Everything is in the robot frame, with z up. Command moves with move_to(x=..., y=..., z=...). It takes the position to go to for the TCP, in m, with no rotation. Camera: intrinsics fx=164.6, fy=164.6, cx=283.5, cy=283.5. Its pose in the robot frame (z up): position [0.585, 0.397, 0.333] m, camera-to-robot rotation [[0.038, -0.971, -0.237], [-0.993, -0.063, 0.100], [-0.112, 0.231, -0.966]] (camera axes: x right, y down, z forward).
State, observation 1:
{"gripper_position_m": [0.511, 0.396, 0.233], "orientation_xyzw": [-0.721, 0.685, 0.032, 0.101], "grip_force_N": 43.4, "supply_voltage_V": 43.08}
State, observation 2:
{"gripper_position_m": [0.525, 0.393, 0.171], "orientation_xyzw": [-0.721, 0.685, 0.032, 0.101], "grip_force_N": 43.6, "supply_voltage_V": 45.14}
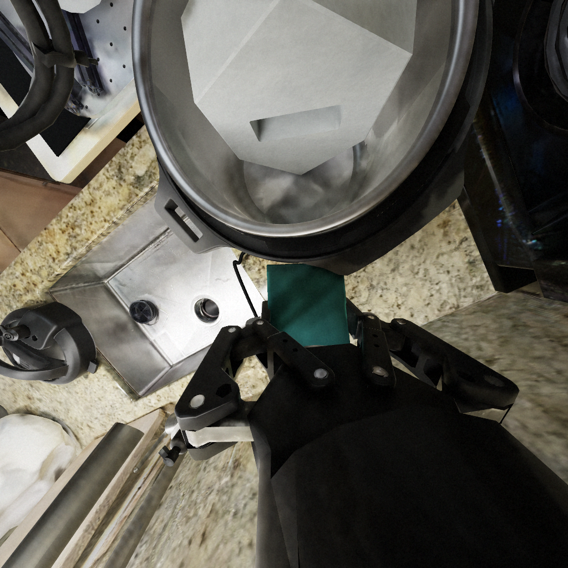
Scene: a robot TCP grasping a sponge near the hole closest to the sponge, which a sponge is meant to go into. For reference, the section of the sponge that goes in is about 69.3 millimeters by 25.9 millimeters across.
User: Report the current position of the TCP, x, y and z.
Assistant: [0.525, 0.393, 0.171]
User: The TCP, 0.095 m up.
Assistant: move_to(x=0.525, y=0.393, z=0.266)
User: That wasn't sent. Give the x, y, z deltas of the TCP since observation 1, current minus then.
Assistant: [0.014, -0.003, -0.062]
